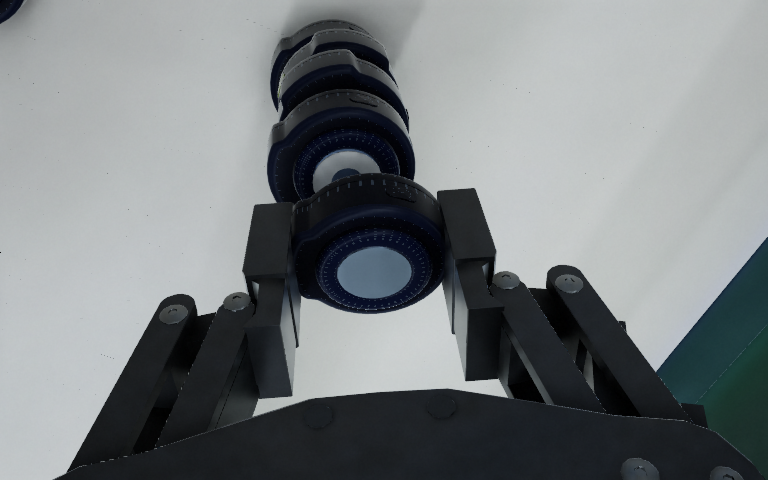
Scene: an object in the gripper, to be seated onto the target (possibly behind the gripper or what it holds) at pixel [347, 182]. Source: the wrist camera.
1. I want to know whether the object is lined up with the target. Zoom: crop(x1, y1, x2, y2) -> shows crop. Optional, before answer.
crop(220, 70, 500, 350)
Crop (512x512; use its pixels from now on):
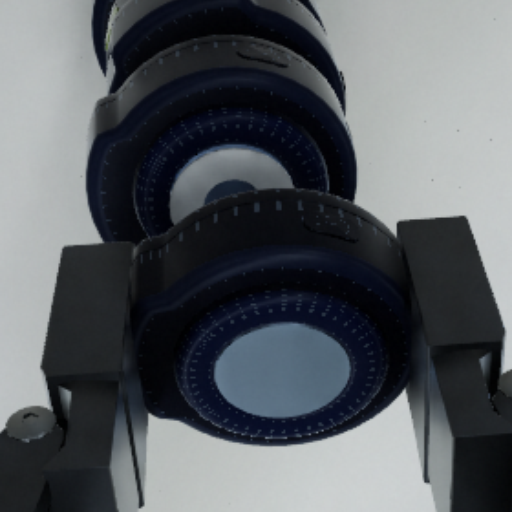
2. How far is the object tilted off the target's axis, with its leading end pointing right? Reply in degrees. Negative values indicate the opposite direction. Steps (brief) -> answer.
Leading end at [267, 291]
10 mm back along its center line: [272, 358]
If it were straight, that would be at [277, 346]
The difference has a component of 6.1 px left
At about 9.79 px/mm, that's 6.1 / 9.79 = 0.6 mm
Its rear end leans asin(0.6 / 10) = 3° that way, so its leading end points right
=> +3
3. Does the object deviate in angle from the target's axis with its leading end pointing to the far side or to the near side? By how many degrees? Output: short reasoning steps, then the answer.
Leading end at [267, 291]
10 mm back along its center line: [272, 358]
If it were straight, that would be at [277, 346]
The difference has a component of 11.7 px to the far side
At about 7.75 px/mm, that's 11.7 / 7.75 = 1.5 mm
Its rear end leans asin(1.5 / 10) = 9° that way, so its leading end points to the near side
=> Near side, 9°
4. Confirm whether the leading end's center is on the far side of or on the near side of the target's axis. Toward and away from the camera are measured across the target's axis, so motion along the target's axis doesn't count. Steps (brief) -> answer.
Leading end at [267, 291], target at [233, 206]
Gap along the axis ≈ 10.0 mm
Pushed straight on, it lands at [259, 241]
Its miss has a component of 39.0 px to the far side
Scale that way ≈ 7.54 px/mm
Offset = 39.0 / 7.54 = 5.2 mm
=> Far side
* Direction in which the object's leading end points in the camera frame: [-0.07, -0.70, 0.71]
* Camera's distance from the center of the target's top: 15.1 cm
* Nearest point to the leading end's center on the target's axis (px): [240, 254]
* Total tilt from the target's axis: 9°
